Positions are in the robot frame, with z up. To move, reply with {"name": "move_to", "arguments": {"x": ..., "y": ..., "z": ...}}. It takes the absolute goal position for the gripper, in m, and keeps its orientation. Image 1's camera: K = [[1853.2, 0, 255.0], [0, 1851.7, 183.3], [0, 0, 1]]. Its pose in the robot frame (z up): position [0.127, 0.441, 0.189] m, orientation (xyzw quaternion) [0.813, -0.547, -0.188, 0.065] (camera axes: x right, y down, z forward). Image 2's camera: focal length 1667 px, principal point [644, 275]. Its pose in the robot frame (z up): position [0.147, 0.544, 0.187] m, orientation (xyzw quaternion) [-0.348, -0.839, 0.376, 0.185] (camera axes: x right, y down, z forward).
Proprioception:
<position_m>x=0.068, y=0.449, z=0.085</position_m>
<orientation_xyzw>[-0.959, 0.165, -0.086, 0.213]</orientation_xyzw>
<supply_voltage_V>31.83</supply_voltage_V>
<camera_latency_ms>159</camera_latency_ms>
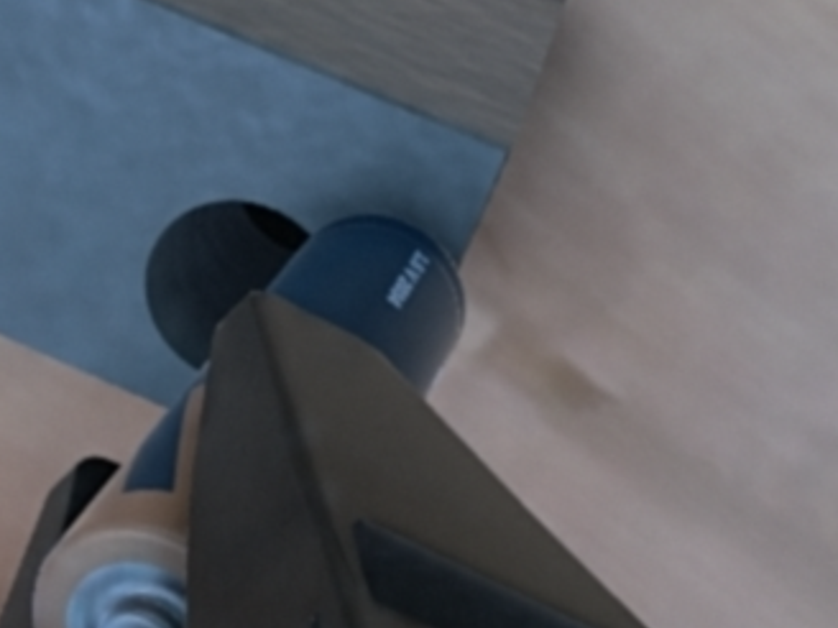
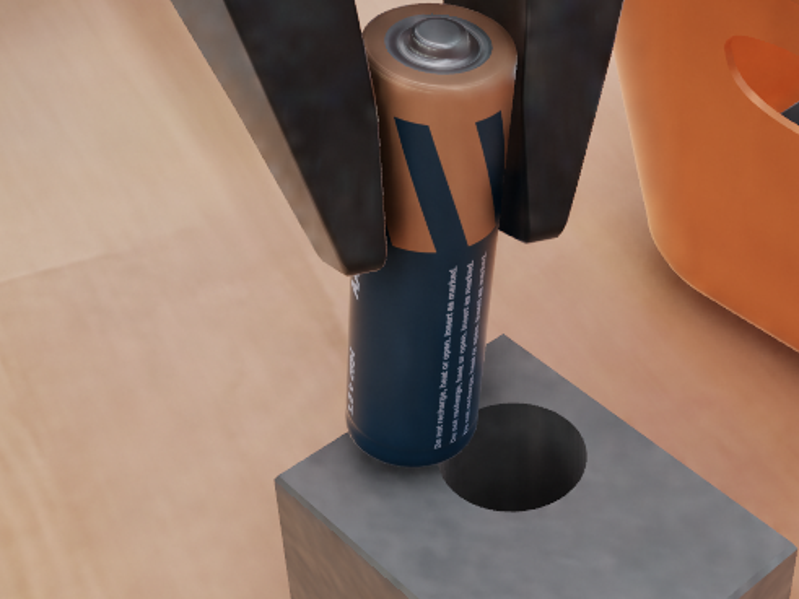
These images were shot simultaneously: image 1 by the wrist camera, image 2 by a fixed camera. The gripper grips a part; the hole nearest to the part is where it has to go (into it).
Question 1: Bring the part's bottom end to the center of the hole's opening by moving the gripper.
{"name": "move_to", "arguments": {"x": 0.063, "y": 0.459, "z": 0.084}}
